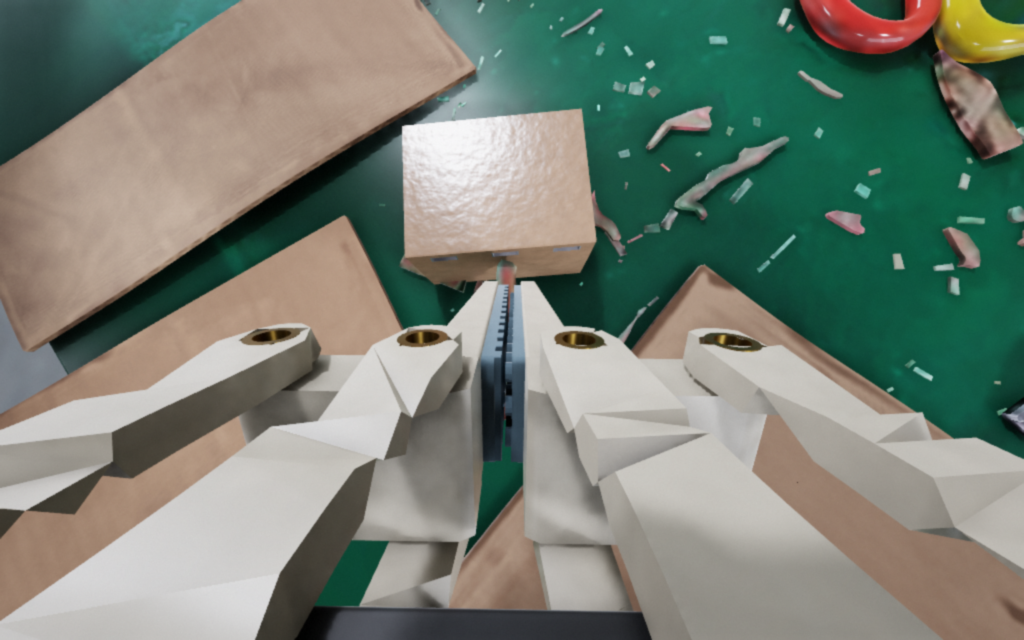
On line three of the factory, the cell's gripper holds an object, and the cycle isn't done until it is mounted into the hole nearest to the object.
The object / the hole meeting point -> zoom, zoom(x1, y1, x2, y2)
zoom(450, 210, 550, 310)
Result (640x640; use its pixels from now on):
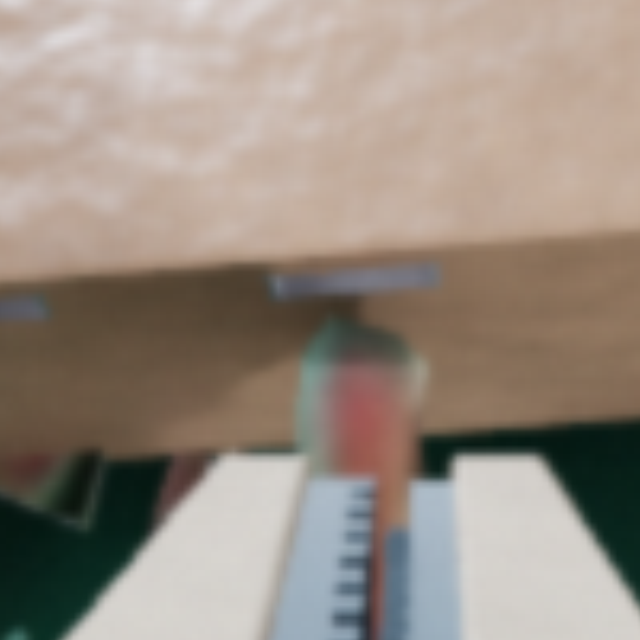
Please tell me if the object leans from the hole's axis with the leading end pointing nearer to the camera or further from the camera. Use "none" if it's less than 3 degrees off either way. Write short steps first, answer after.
Leading end at (355, 322)
10 mm back along its center line: (364, 503)
If it were straight, that would be at (368, 507)
The difference has a component of 4.1 px nearer to the camera
At about 4.78 px/mm, that's 4.1 / 4.78 = 0.9 mm
Its tail end leans asin(0.9 / 10) = 5° that way, so its leading end points further from the camera
=> Further
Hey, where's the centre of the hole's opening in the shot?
(353, 281)
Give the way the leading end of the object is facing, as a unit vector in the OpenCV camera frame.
[-0.05, -0.97, 0.24]
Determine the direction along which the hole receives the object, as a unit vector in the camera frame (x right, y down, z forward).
[-0.07, -0.99, 0.16]
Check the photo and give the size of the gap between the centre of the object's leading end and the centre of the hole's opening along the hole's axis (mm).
1.5
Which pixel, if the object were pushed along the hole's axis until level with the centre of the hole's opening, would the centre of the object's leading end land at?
(353, 295)
